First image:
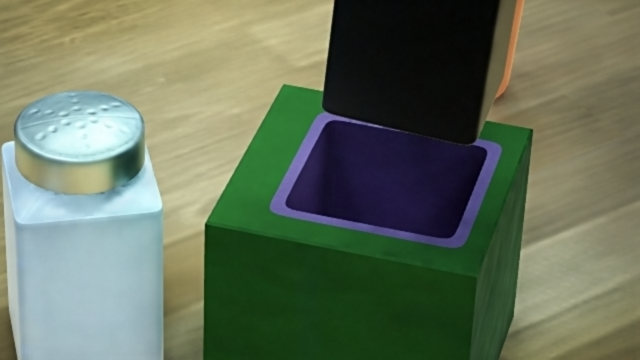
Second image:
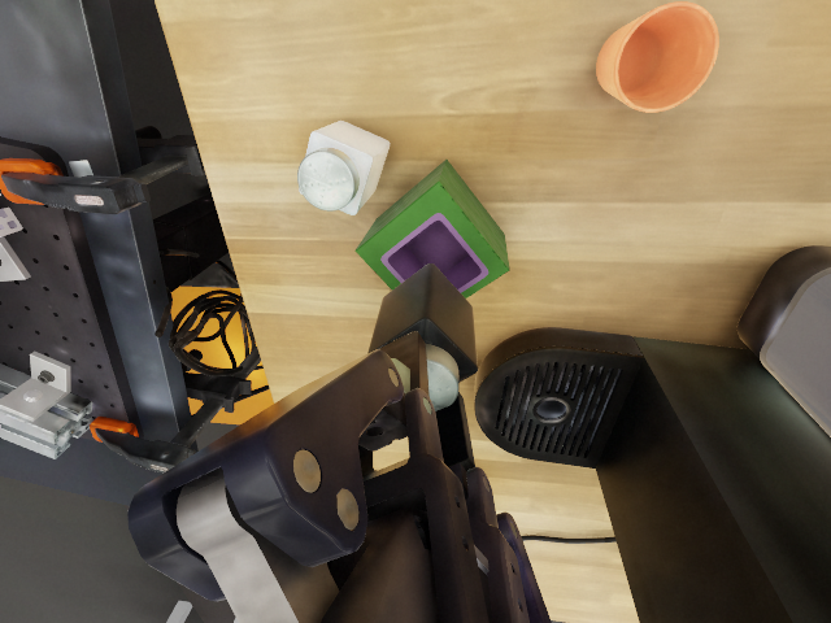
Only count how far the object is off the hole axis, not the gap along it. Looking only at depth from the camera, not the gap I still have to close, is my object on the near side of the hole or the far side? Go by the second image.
It's on the far side.
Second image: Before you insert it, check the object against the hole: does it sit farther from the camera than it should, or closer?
Farther
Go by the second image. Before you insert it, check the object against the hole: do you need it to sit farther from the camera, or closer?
Closer
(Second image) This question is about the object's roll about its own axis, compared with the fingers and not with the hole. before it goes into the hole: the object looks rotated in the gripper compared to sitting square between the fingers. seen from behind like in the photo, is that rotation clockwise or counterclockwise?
counterclockwise
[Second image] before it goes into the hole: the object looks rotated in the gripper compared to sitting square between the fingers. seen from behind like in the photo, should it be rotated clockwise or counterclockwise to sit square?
clockwise
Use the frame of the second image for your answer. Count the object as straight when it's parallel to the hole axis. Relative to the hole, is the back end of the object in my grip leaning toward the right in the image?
Yes
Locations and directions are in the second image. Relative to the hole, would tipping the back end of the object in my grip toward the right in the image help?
No
